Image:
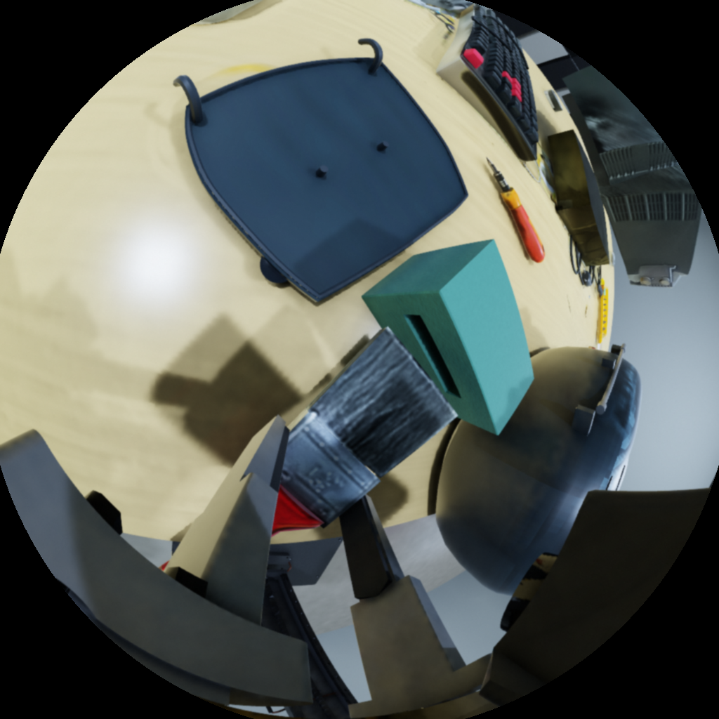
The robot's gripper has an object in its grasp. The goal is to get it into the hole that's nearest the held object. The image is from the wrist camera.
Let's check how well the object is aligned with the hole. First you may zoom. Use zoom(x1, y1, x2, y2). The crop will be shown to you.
zoom(250, 200, 590, 540)
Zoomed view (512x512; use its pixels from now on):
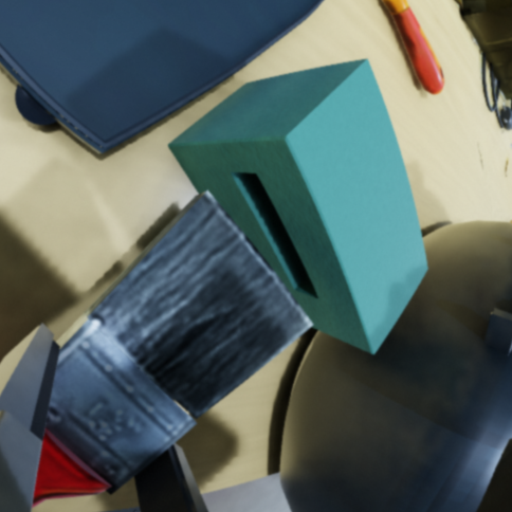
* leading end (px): [258, 261]
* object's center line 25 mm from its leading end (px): [193, 327]
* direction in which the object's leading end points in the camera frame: [0.72, -0.66, 0.23]
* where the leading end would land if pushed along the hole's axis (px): [288, 228]
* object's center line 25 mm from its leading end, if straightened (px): [194, 327]

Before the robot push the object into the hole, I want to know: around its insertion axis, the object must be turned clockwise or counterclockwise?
Clockwise

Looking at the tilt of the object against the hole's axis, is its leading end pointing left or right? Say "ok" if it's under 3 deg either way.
ok

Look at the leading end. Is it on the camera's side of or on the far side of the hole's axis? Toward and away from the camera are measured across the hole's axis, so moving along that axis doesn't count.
camera's side

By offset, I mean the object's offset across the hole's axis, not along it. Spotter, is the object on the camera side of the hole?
Yes

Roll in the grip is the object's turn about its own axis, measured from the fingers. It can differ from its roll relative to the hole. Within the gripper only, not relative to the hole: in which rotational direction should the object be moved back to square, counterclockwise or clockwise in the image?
Clockwise

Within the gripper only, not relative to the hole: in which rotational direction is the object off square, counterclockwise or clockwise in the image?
Counterclockwise
